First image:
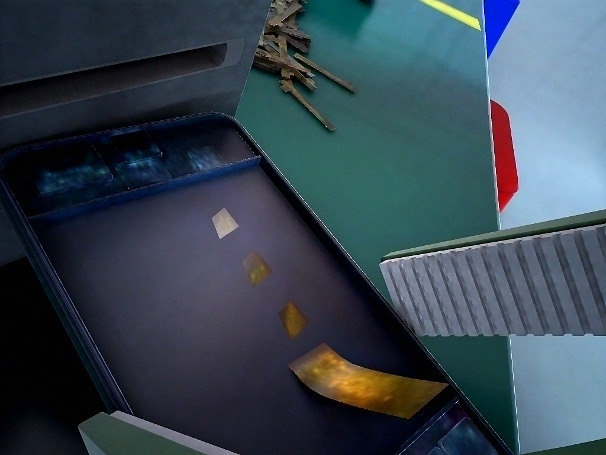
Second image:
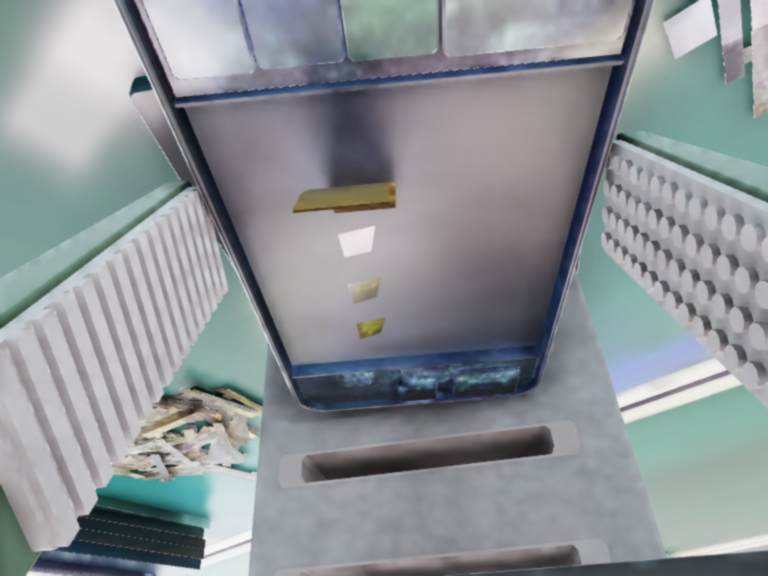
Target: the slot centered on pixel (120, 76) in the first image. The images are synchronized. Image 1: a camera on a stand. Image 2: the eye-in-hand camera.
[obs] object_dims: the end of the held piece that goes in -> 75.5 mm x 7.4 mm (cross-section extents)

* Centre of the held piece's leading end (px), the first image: (121, 134)
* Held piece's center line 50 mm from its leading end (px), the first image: (209, 260)
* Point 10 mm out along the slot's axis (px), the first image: (141, 99)
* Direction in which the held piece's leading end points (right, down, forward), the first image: [-0.59, -0.73, 0.35]
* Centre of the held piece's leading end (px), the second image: (417, 395)
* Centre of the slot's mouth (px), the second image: (423, 454)
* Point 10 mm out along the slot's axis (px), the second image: (418, 442)
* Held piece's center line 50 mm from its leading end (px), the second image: (411, 305)
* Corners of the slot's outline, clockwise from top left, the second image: (302, 455), (549, 425), (555, 453), (301, 483)
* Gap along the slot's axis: 3.7 mm
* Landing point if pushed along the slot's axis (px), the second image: (419, 400)
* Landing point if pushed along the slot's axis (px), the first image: (114, 126)
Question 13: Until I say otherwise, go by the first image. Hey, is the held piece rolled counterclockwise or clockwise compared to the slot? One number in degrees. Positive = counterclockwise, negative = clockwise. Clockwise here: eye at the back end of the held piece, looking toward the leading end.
0
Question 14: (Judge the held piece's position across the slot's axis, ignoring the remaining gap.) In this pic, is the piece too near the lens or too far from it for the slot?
Too far
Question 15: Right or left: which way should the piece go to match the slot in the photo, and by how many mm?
Right, 10.8 mm
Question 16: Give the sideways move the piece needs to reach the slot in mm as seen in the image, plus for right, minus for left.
+10.8 mm
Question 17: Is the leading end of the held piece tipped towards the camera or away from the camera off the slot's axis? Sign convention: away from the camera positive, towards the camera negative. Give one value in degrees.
4
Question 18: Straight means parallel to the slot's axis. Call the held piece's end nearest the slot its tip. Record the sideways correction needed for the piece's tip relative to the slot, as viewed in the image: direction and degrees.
Left, 5°
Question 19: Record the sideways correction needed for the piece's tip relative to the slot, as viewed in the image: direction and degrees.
Left, 5°
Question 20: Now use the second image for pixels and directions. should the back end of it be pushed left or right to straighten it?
left
